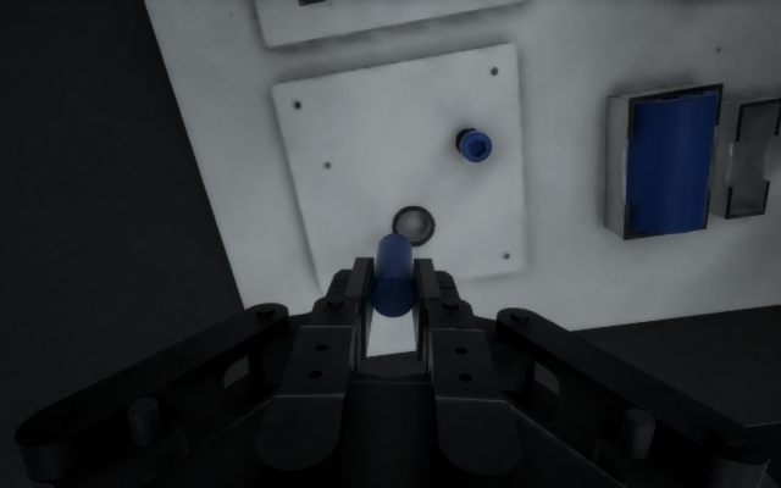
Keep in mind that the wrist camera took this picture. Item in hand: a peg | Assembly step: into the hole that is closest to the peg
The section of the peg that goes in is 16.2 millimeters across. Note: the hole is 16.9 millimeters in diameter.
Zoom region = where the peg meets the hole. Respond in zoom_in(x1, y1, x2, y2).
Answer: zoom_in(300, 170, 460, 330)
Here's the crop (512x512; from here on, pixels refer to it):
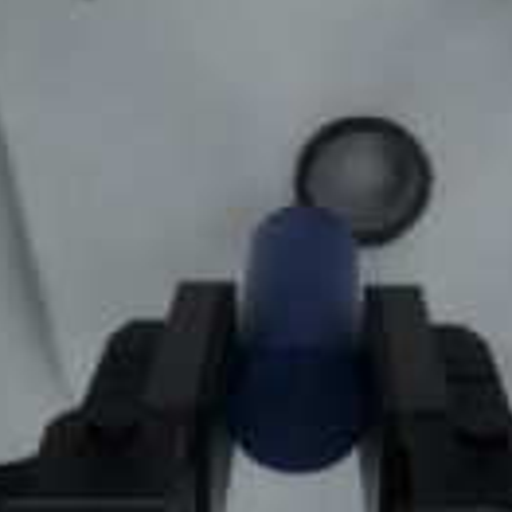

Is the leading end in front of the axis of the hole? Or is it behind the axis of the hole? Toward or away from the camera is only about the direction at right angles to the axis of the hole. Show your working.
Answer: Leading end at (303, 255), hole at (363, 183)
Gap along the axis ≈ 19.1 mm
Pushed straight in, it lands at (303, 210)
Its miss has a component of 23.9 px away from the viewer
Scale that way ≈ 5.91 px/mm
Offset = 23.9 / 5.91 = 4.0 mm
=> Behind

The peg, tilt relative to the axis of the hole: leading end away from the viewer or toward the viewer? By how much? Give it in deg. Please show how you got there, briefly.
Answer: If it were straight, the peg would be seen about 22° from end-on
It's seen about 20° from end-on
Its tail end leans 22 - 20 = 2° toward the viewer, so its leading end points away from the viewer
=> 2° away
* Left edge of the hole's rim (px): (309, 186)
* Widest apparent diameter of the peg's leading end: 110 px
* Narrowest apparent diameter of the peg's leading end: 102 px
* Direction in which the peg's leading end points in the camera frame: [0.03, -0.34, 0.94]
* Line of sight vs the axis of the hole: 19°
